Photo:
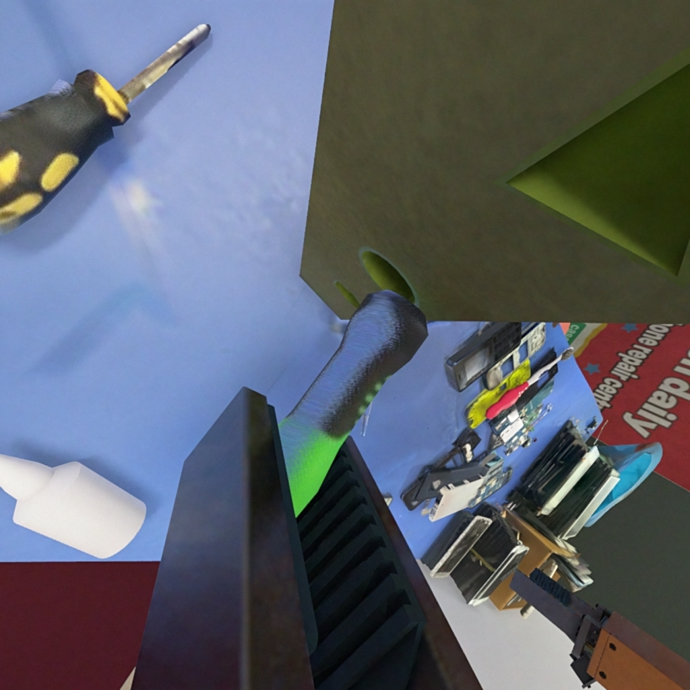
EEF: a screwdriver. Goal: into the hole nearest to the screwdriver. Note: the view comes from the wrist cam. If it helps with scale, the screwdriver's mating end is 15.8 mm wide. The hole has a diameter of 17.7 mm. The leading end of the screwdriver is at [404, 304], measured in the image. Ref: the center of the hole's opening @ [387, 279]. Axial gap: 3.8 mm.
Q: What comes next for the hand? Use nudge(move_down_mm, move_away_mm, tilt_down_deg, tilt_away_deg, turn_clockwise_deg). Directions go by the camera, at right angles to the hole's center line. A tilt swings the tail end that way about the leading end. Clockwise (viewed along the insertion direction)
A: nudge(-6.9, 7.7, -10, -4, 0)
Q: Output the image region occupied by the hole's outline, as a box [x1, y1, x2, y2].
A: [362, 250, 414, 306]
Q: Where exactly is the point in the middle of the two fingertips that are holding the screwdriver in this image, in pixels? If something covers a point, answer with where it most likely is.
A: [276, 451]
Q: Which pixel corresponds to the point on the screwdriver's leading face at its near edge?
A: [412, 300]
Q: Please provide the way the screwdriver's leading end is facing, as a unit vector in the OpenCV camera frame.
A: [0.58, -0.81, -0.01]
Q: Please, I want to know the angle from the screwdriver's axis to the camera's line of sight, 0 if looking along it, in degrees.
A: 78
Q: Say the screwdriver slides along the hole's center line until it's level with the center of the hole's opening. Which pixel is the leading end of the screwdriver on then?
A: [416, 293]
